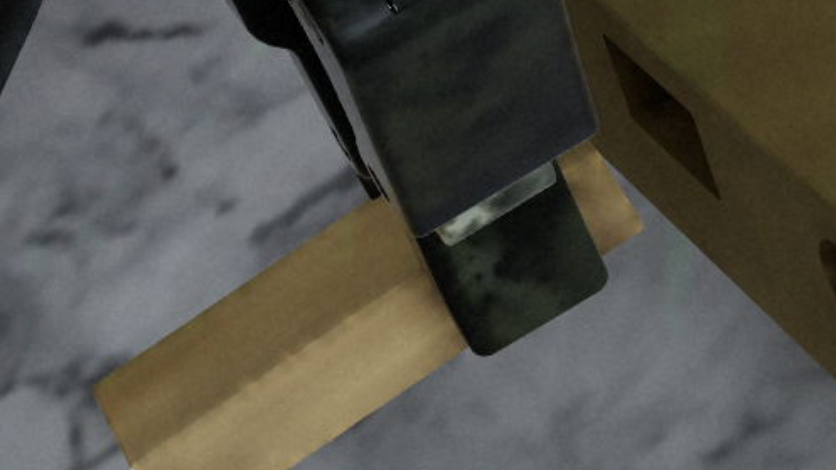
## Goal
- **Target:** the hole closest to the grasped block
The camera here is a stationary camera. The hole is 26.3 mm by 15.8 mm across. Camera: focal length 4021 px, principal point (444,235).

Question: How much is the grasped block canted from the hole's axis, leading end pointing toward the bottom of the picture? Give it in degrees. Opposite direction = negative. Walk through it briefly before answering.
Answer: Leading end at (592,154)
50 mm back along its center line: (291,358)
If it were straight, that would be at (279,332)
The difference has a component of 28.5 px toward the bottom of the picture
At about 7.33 px/mm, that's 28.5 / 7.33 = 3.9 mm
Its tail end leans asin(3.9 / 50) = 4° that way, so its leading end points toward the top of the picture
So: -4

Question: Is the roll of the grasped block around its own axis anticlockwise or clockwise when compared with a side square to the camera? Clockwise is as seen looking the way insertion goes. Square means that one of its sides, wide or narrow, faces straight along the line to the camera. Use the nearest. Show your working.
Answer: Across its leading end, its midline runs from (567,114) to (616,193)
Square to the camera, that would run from (562,110) to (622,198)
So it's rolled about 29° clockwise
So: Clockwise

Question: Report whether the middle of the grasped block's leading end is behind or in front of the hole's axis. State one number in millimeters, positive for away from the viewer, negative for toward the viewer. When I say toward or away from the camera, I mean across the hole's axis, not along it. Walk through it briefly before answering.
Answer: Leading end at (592,154), hole at (661,116)
Gap along the axis ≈ 10.1 mm
Pushed straight in, it lands at (654,119)
Its miss has a component of 7.5 px away from the viewer
Scale that way ≈ 1.78 px/mm
Offset = 7.5 / 1.78 = 4.2 mm
So: 4.2

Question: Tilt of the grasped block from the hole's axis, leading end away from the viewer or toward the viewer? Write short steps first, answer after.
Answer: If it were straight, the grasped block would be seen about 77° from end-on
It's seen about 86° from end-on
Its tail end leans 86 - 77 = 9° away from the viewer, so its leading end points toward the viewer
So: Toward

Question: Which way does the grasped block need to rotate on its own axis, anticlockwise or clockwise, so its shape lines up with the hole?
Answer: Clockwise

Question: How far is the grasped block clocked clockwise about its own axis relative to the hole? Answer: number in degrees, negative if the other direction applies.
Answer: -9

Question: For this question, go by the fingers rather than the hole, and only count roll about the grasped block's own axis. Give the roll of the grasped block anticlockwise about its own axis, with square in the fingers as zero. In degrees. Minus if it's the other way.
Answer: 11
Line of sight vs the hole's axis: 76 degrees
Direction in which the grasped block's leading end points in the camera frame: [0.83, -0.56, 0.02]
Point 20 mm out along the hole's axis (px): (536,186)
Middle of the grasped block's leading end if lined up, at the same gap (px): (598,151)
